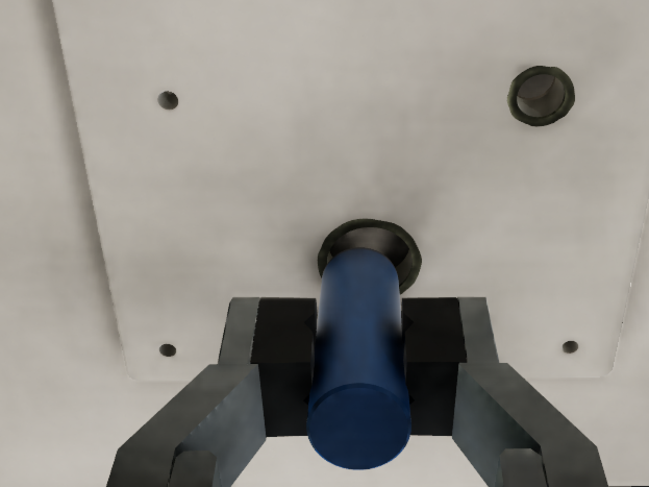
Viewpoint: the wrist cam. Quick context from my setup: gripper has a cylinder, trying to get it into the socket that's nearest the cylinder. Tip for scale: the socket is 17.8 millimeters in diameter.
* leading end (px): (360, 281)
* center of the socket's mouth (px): (369, 263)
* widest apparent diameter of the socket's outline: 85 px
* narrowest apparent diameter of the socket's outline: 69 px
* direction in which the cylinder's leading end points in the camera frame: [-0.02, -0.35, 0.94]
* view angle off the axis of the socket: 36°
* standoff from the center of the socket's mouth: 2 mm
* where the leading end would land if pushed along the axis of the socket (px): (360, 275)
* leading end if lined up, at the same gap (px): (369, 268)
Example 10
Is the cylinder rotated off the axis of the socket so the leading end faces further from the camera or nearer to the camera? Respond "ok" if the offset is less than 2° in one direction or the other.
further
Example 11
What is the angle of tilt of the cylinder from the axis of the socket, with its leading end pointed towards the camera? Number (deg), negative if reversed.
-10
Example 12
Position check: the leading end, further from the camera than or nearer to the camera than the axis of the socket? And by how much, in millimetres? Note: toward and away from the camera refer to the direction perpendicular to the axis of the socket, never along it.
3 mm further
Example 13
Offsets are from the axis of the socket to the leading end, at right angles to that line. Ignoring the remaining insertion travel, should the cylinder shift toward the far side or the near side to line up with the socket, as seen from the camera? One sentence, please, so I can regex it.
It should shift toward the near side.
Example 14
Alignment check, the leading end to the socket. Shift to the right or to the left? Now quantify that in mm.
2 mm right
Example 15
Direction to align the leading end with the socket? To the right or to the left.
right
